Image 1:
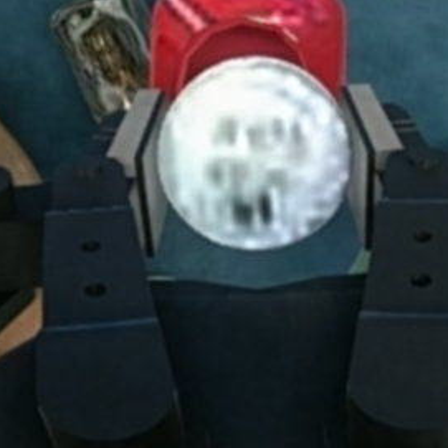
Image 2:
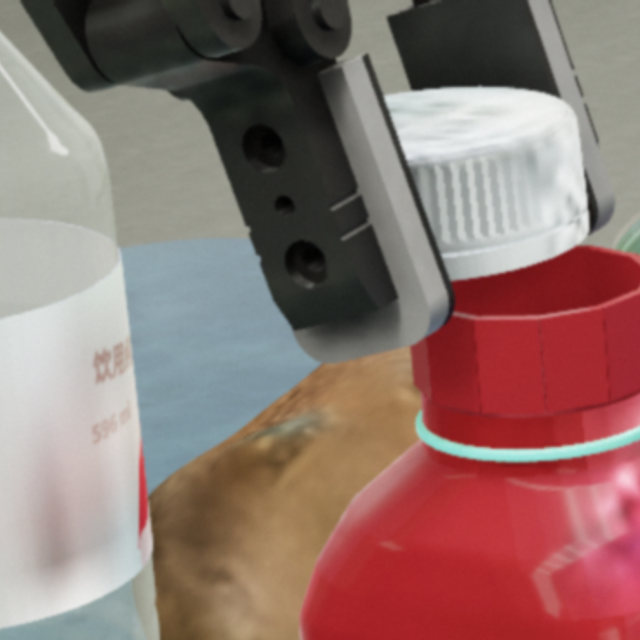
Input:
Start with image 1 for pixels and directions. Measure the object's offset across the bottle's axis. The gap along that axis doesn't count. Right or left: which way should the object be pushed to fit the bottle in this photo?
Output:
It should be pushed to the left.
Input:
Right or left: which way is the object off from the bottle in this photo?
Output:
It's off to the right.
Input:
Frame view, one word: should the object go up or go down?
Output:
up
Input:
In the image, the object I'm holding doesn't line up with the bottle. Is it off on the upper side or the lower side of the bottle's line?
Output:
lower
